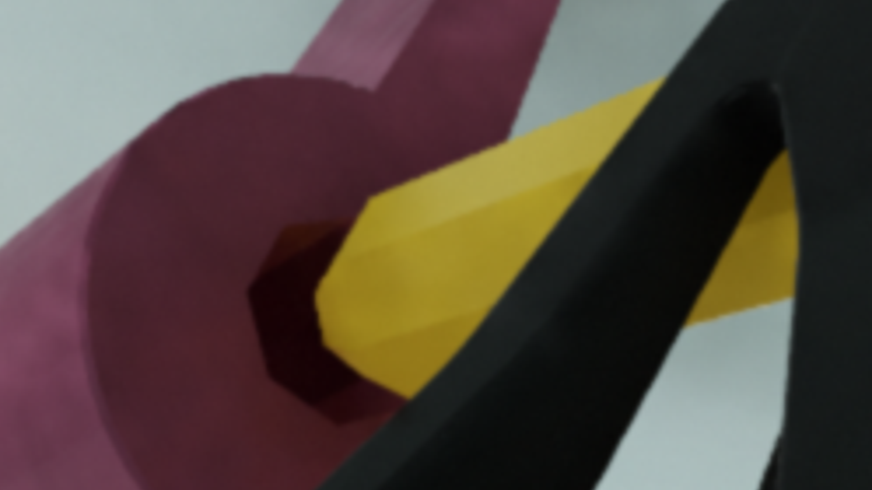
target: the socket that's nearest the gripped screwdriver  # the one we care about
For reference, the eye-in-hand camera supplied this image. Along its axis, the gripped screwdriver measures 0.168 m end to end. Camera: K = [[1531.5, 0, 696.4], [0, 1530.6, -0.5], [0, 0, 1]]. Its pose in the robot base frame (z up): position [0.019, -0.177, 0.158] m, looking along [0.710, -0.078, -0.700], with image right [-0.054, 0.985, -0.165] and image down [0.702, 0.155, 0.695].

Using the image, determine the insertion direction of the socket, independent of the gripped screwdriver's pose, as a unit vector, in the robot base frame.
[0.76, -0.65, 0.00]

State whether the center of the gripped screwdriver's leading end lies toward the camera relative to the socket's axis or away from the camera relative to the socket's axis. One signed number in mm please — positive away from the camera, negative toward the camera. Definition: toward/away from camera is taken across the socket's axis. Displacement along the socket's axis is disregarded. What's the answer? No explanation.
1.8

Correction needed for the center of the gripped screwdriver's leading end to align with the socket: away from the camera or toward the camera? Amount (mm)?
Toward, 1.8 mm

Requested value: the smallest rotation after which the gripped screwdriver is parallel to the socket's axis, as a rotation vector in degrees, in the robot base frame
[-3, -3, 5]

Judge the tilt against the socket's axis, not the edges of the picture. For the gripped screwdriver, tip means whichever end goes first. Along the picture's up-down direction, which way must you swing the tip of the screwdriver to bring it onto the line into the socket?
Downward

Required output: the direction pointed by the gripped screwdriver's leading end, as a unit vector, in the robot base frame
[0.70, -0.71, -0.08]
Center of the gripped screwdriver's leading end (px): [368, 310]
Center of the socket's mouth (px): [346, 317]
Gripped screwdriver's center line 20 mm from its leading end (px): [507, 263]
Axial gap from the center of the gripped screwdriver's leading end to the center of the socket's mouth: 1.0 mm
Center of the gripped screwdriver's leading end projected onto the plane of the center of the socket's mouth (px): [362, 313]
